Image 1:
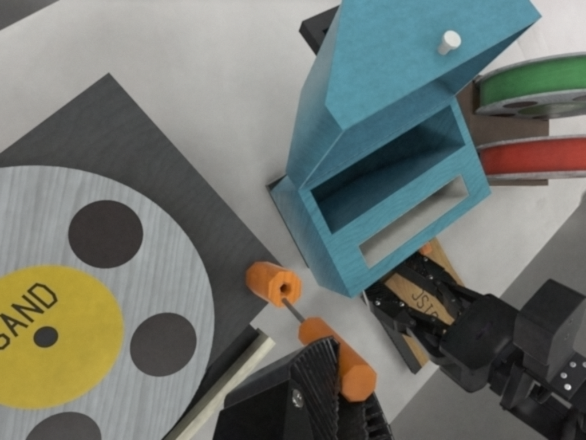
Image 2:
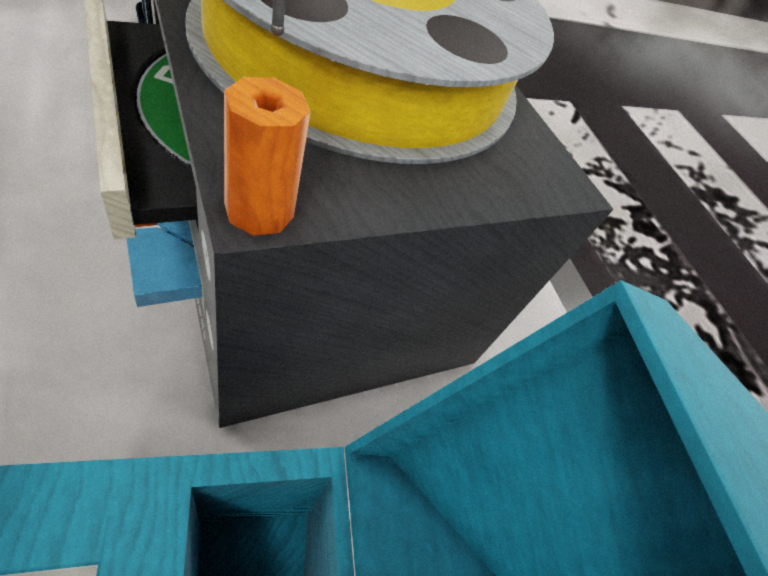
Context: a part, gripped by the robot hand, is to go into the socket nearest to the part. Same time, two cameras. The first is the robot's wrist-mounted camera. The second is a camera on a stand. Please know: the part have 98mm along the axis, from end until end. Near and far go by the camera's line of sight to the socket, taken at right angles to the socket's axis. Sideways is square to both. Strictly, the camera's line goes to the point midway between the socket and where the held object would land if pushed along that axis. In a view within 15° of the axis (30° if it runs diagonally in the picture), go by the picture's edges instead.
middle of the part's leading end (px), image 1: (283, 299)
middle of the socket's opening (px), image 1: (285, 289)
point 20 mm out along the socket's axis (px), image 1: (299, 295)
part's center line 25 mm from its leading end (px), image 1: (296, 314)
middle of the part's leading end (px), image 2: (277, 35)
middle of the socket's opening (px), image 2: (268, 100)
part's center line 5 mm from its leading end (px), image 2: (278, 15)
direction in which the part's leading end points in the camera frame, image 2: [-0.22, 0.68, 0.70]
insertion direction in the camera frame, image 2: [-0.26, 0.57, 0.78]
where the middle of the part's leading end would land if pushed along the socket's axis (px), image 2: (272, 85)
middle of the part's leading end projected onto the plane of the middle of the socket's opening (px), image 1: (274, 294)
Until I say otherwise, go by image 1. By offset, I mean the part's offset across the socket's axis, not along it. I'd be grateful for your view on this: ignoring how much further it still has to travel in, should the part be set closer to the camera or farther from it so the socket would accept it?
farther
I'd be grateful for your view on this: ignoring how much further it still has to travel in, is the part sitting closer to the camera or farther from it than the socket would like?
closer
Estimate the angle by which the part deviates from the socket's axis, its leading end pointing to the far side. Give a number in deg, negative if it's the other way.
3
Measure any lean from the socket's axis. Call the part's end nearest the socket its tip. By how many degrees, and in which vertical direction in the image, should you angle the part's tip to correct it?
7° down
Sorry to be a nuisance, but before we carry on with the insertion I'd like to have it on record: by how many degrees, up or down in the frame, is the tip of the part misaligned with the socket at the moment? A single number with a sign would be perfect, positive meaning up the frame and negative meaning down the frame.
+7°
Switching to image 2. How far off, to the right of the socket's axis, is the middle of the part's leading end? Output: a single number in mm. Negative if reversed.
0.9
